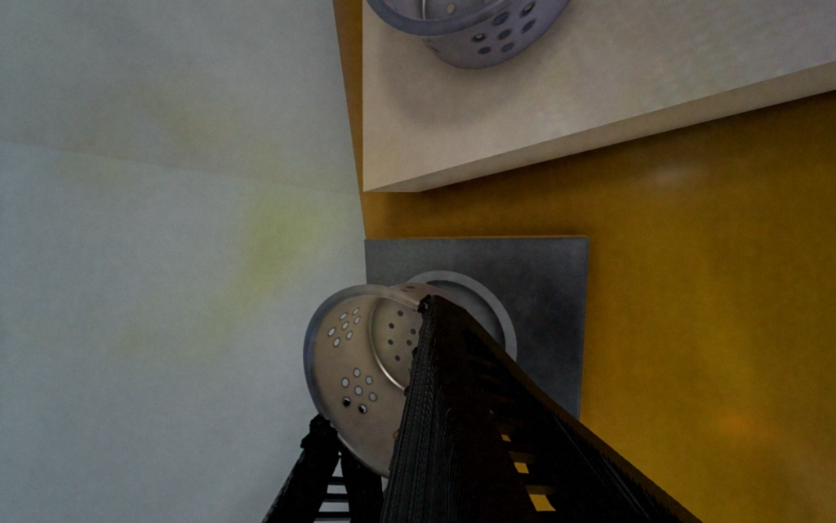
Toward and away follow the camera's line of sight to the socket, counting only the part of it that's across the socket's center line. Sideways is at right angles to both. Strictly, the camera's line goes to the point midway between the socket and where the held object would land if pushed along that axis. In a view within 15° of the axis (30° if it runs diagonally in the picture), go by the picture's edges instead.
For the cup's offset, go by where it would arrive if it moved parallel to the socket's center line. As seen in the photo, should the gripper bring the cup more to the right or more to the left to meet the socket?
It should bring it more to the right.
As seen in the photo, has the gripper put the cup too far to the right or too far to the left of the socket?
It has put it too far to the left.
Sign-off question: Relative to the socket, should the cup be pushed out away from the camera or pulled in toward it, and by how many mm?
Out away from the camera, 6.4 mm
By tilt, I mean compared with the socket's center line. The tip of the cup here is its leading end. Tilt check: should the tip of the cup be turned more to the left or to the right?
right
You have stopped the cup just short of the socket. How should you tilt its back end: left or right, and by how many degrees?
Left, 3.4°
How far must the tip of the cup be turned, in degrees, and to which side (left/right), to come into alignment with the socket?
3.4 degrees, right
